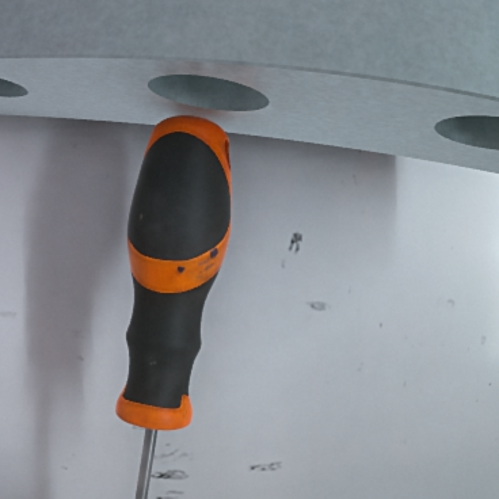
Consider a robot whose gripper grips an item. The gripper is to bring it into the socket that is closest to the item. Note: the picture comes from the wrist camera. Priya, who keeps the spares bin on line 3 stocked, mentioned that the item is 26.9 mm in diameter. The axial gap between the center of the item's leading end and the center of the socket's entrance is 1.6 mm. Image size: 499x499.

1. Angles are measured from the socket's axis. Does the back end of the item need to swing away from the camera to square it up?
Yes
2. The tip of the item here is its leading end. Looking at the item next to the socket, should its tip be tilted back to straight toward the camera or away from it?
Its tip should be tilted back toward the camera.
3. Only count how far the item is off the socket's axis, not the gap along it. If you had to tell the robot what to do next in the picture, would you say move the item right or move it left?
I'd say move it right.
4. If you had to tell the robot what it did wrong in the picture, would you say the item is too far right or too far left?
I'd say it's too far left.
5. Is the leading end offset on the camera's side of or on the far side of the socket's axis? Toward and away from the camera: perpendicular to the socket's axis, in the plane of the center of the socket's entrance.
Far side
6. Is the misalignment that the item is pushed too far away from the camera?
Yes
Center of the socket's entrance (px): [208, 94]
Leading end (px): [192, 118]
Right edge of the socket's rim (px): [269, 104]
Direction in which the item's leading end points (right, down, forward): [0.14, -0.99, 0.05]
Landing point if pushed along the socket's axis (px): [193, 113]
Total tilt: 5.3°
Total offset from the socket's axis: 22.2 mm
